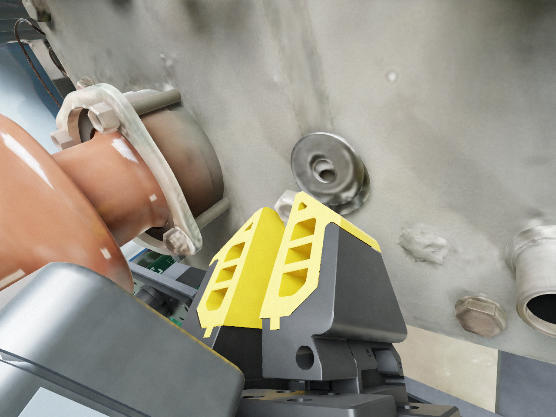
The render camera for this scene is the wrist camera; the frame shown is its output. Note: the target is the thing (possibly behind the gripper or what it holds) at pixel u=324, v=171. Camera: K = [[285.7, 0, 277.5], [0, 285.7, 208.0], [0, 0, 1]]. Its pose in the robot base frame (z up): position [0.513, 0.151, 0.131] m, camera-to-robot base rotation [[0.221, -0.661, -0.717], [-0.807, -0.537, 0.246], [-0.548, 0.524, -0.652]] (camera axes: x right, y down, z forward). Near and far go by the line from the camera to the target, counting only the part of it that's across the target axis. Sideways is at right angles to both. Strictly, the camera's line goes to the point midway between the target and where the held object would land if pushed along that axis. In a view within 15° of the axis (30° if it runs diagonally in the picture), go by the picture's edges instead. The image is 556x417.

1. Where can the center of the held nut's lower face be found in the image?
[294, 203]
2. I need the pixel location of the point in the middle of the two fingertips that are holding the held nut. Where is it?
[286, 202]
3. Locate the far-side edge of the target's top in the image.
[303, 192]
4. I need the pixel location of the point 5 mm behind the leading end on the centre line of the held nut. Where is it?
[291, 209]
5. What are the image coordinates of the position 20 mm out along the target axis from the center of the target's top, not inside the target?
[306, 188]
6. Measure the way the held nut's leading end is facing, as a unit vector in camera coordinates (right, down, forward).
[0.40, -0.63, 0.67]
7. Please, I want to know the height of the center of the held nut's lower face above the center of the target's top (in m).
0.026 m
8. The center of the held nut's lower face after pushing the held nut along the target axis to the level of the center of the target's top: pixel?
[318, 180]
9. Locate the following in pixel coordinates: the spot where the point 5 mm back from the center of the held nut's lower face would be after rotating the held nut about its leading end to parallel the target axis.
[289, 208]
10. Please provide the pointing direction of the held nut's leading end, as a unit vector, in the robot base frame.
[0.02, 0.18, -0.98]
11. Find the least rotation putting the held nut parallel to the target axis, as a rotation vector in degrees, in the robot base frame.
[-10, 1, 0]
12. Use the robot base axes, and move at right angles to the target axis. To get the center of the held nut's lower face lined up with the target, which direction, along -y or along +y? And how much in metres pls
-y, 0.001 m
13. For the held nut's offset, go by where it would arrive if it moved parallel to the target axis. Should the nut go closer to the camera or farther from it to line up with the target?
Closer
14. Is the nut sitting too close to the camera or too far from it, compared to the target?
Too far
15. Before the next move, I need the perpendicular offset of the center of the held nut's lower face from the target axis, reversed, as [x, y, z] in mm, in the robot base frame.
[7.2, -1.1, 0.0]
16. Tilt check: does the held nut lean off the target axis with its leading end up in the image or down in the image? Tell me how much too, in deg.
up, 10°
